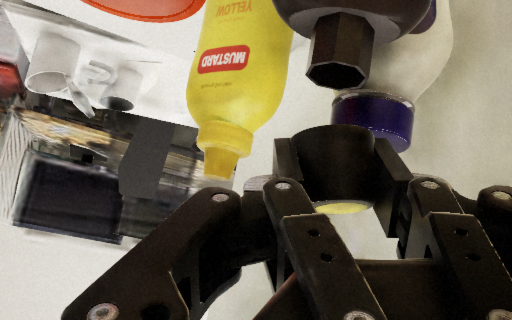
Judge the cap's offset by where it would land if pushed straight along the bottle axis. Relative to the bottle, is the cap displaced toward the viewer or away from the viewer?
Toward the viewer
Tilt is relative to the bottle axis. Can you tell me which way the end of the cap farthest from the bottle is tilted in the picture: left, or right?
Right
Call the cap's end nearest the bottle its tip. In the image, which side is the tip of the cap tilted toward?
Left
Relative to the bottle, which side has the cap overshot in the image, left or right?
Right
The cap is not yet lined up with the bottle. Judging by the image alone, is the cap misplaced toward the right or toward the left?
Toward the right
